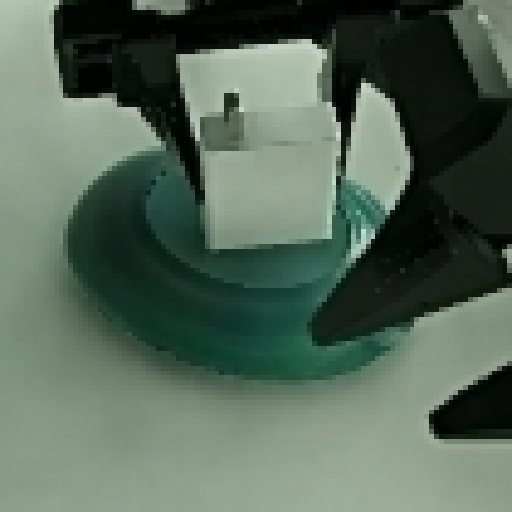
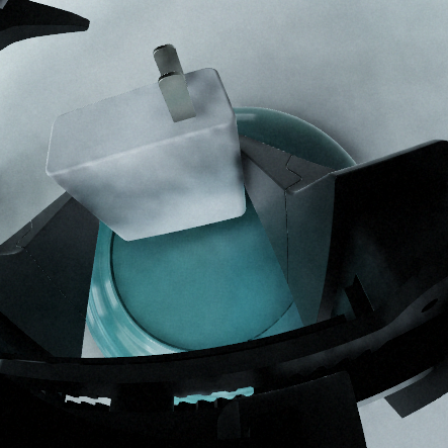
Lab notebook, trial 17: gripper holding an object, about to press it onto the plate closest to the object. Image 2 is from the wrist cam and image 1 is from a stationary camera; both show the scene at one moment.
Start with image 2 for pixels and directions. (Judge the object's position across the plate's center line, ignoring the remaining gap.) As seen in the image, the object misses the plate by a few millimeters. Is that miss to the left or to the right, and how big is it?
To the left, 7 mm
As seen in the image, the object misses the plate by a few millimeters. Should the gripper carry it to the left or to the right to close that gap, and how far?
To the right, 7 mm
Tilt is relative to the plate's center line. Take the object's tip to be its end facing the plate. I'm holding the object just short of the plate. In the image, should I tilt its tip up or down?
Up
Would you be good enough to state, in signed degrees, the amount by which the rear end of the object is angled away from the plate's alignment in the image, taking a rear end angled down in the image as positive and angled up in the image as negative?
-4.8°
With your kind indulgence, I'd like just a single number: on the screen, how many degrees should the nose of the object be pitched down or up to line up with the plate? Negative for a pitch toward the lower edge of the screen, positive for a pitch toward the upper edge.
+4.8°
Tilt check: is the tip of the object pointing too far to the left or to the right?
left
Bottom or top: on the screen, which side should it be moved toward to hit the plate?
bottom
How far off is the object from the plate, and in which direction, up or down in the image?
16 mm up
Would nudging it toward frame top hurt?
Yes
